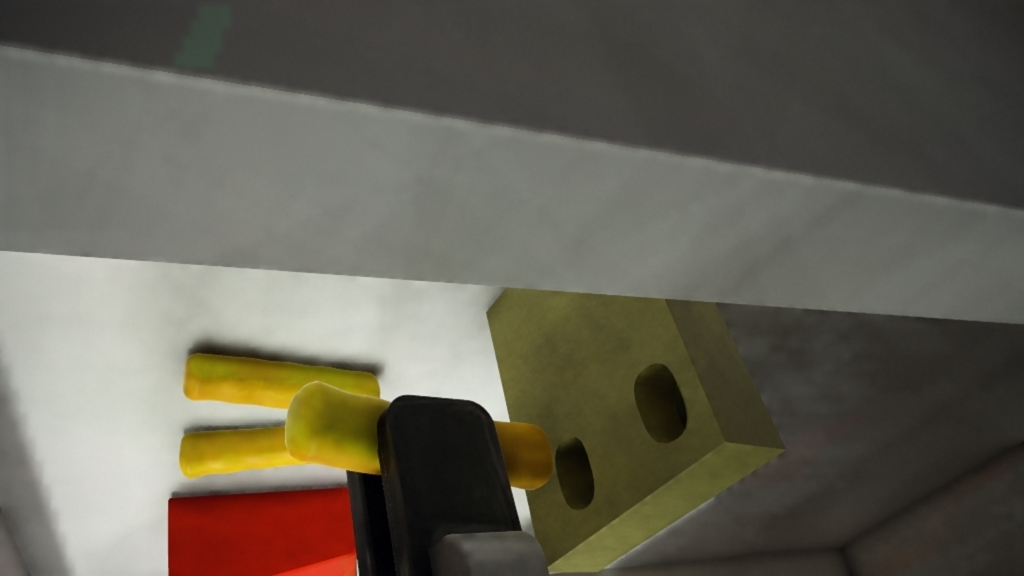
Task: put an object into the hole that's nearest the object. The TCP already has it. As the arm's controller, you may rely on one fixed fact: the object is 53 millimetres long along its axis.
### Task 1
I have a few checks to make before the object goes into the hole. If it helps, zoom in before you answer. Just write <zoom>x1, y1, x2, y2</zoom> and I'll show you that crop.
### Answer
<zoom>290, 136, 730, 576</zoom>
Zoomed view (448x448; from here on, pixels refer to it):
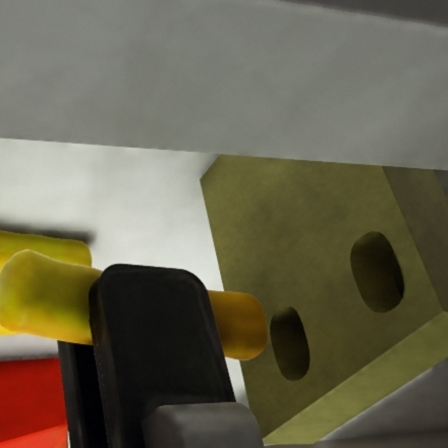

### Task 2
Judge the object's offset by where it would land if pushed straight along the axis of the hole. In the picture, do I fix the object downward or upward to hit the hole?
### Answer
Fix it downward in the picture.

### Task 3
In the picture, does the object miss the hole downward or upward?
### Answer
It misses upward in the picture.

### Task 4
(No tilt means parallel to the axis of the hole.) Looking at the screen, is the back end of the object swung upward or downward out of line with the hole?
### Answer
upward

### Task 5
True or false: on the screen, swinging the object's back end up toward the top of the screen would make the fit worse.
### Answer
True

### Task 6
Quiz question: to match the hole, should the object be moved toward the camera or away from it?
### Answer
Away from it

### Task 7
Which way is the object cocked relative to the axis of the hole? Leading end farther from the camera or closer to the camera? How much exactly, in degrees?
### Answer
1° farther
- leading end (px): (257,327)
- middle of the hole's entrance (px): (289,343)
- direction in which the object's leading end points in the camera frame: [0.82, 0.25, 0.51]

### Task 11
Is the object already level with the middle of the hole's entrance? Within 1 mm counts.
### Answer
no
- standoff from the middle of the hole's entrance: 11.0 mm
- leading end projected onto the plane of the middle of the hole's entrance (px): (300,331)
